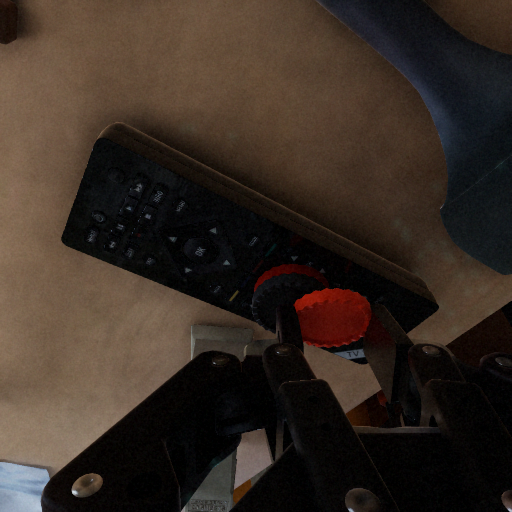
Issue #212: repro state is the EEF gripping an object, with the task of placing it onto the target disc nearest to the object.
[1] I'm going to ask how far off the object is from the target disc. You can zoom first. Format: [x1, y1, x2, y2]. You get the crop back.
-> [160, 140, 460, 440]
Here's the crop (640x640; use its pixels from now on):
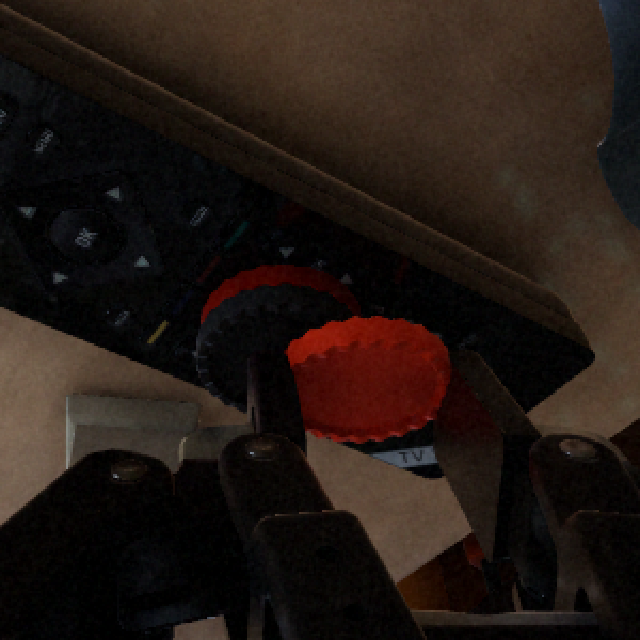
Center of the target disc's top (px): [280, 365]
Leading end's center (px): [360, 368]
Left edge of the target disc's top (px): [196, 373]
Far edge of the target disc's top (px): [288, 419]
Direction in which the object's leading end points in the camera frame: [0.00, -0.73, 0.69]
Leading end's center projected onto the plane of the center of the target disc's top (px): [358, 354]
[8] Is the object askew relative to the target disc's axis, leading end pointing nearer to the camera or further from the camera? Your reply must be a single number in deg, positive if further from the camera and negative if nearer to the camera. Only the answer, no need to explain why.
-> -6
